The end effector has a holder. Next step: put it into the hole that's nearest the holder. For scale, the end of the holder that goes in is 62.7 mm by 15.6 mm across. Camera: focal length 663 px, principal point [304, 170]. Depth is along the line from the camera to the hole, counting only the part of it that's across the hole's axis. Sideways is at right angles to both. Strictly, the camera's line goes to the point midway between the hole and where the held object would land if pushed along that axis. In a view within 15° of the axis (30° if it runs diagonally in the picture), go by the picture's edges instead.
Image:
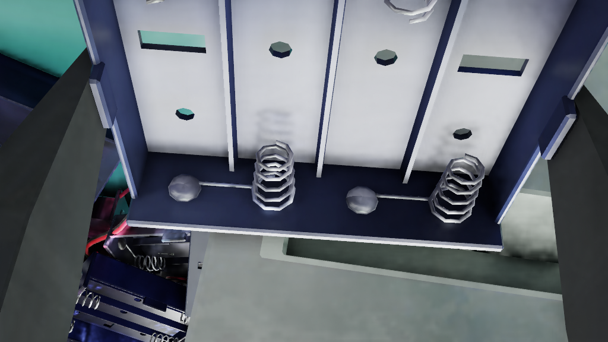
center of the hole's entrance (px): [466, 230]
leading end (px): [316, 202]
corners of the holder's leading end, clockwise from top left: [144, 153], [490, 177], [501, 254], [127, 229]
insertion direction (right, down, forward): [-0.06, 0.56, 0.83]
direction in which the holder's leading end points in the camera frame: [-0.06, 0.57, 0.82]
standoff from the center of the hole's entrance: 9.9 mm
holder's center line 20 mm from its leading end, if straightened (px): [327, 132]
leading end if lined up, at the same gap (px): [481, 204]
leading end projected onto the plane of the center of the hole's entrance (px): [312, 229]

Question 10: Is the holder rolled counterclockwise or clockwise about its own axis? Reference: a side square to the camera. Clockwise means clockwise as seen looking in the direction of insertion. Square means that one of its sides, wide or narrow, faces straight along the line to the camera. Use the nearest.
counterclockwise

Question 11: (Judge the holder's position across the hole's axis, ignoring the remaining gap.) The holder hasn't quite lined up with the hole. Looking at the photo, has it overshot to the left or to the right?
It has overshot to the left.

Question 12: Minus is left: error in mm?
-27.0 mm

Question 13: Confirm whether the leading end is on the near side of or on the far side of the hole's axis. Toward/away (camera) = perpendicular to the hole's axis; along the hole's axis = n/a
near side

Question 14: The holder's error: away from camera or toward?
Toward the camera.

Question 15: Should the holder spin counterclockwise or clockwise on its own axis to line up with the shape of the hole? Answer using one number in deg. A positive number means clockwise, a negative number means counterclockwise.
4.5
